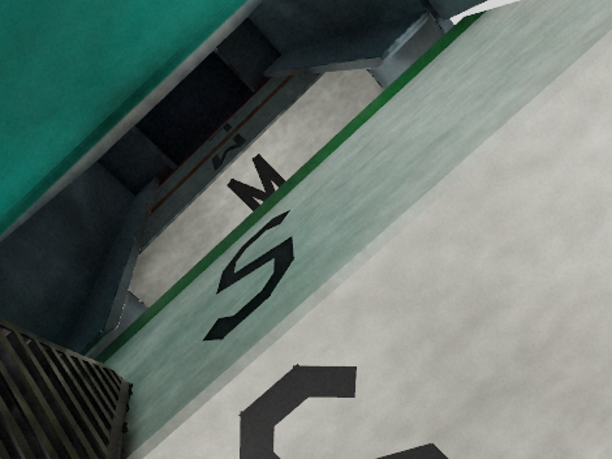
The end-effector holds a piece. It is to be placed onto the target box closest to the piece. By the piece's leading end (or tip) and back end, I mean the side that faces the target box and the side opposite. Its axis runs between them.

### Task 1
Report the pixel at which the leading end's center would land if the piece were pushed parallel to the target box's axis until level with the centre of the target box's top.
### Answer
(268, 193)

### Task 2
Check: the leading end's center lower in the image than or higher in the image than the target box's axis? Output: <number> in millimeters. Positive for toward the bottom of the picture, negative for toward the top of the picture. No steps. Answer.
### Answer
-0.8

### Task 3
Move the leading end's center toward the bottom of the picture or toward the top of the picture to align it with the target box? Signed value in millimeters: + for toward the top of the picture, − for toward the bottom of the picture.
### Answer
-0.8

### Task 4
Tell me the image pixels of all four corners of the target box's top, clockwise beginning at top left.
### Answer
(109, 279), (349, 44), (411, 119), (188, 343)

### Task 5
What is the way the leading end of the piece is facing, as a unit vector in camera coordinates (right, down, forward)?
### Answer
[-0.02, -0.17, 0.99]

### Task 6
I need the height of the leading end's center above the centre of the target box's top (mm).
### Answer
77.2 mm

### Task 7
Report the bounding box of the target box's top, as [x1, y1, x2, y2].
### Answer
[109, 44, 411, 343]

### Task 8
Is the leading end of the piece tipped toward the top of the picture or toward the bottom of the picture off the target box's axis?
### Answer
up

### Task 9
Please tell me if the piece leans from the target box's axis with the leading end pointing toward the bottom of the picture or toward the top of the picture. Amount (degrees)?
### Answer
up, 1.8°

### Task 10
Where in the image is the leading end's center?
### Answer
(318, 260)

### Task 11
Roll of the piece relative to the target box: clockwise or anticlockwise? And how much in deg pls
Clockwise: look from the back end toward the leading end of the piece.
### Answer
anticlockwise, 0.3°

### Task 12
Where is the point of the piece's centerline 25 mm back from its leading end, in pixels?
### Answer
(327, 308)

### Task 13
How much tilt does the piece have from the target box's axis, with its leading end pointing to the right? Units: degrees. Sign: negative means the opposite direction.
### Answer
11.4
